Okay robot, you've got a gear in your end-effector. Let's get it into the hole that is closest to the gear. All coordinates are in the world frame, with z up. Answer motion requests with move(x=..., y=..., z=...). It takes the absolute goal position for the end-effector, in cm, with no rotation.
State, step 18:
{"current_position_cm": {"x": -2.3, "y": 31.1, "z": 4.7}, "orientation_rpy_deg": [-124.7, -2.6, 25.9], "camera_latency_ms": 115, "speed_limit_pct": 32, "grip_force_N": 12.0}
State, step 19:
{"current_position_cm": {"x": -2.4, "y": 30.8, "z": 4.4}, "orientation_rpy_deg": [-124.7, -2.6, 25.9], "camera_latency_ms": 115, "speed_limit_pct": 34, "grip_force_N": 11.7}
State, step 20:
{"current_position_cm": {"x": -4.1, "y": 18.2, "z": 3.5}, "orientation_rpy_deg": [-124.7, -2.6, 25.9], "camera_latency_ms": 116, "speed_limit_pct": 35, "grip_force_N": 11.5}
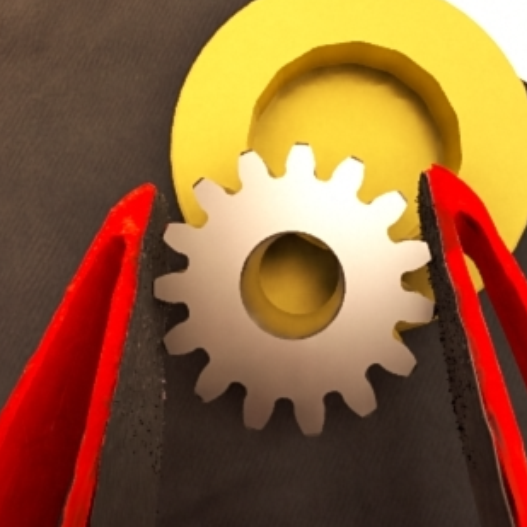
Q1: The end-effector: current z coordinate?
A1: 3.5
